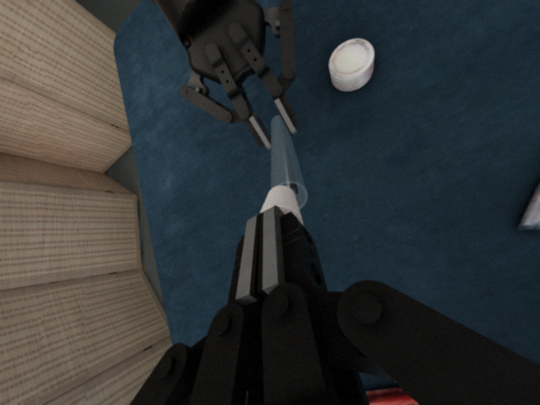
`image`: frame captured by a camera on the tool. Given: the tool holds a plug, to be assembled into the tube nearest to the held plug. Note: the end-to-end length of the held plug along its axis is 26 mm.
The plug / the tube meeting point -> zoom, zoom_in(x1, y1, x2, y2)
zoom_in(220, 140, 320, 240)
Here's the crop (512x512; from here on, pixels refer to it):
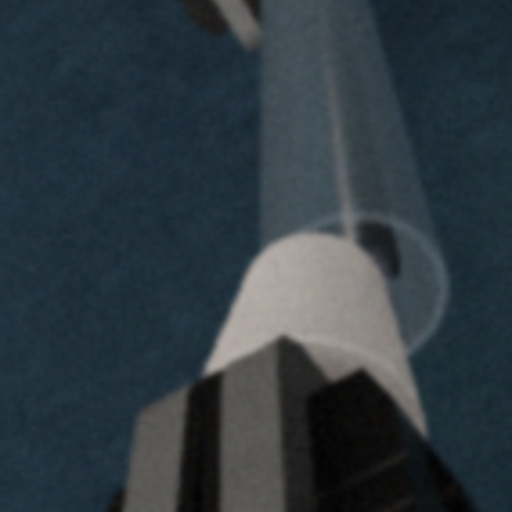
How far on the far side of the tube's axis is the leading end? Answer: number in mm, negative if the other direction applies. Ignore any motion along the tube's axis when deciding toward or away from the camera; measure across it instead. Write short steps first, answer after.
Leading end at (314, 293), tube at (354, 297)
Gap along the axis ≈ 4.1 mm
Pushed straight in, it lands at (312, 274)
Its miss has a component of 27.8 px toward the camera
Scale that way ≈ 7.77 px/mm
Offset = 27.8 / 7.77 = 3.6 mm
Final answer: -3.6
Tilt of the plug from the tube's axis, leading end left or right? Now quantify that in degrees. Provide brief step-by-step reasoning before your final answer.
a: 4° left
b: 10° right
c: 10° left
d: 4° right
Leading end at (314, 293)
10 mm back along its center line: (311, 343)
If it were straight, that would be at (318, 344)
The difference has a component of 7.1 px left
At about 10.08 px/mm, that's 7.1 / 10.08 = 0.7 mm
Its rear end leans asin(0.7 / 10) = 4° that way, so its leading end points right
Final answer: d
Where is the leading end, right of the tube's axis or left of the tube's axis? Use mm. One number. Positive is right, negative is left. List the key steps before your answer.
Leading end at (314, 293), tube at (354, 297)
Gap along the axis ≈ 4.1 mm
Pushed straight in, it lands at (312, 274)
Its miss has a component of 39.0 px left
Scale that way ≈ 9.03 px/mm
Offset = 39.0 / 9.03 = 4.3 mm
Final answer: -4.3
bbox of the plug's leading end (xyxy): [243, 229, 386, 353]
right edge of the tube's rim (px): (438, 288)
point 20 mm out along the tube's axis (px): (370, 403)
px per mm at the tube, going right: 9.0
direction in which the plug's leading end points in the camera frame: [0.08, -0.52, 0.85]
